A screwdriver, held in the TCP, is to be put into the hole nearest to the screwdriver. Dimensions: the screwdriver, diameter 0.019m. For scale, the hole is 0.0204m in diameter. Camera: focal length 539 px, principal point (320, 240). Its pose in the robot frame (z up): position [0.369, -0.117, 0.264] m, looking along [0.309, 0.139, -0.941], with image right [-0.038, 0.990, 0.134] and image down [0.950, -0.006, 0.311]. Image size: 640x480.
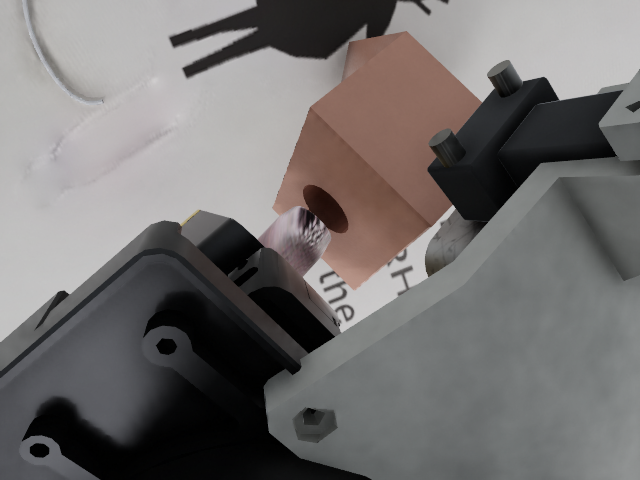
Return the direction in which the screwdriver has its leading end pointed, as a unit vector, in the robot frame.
[-0.64, 0.69, -0.34]

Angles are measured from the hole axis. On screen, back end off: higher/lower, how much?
Lower, 5°

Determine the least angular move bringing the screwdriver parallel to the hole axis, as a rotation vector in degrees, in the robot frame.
[-4, -7, -7]

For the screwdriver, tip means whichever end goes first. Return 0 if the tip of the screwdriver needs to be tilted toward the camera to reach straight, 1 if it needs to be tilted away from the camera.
1

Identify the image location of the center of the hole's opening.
(325, 209)

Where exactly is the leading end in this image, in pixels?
(316, 219)

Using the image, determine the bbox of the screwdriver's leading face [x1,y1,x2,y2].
[298, 202, 333, 236]

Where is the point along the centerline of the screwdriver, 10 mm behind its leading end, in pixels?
(295, 241)

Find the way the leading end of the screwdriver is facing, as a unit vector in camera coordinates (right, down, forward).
[0.66, -0.72, 0.22]

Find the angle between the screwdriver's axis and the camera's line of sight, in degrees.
76°

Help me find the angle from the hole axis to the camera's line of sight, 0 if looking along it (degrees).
65°

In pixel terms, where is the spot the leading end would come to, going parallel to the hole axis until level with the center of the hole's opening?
(326, 210)

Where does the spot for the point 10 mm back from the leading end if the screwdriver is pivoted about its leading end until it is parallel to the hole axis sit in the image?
(295, 238)
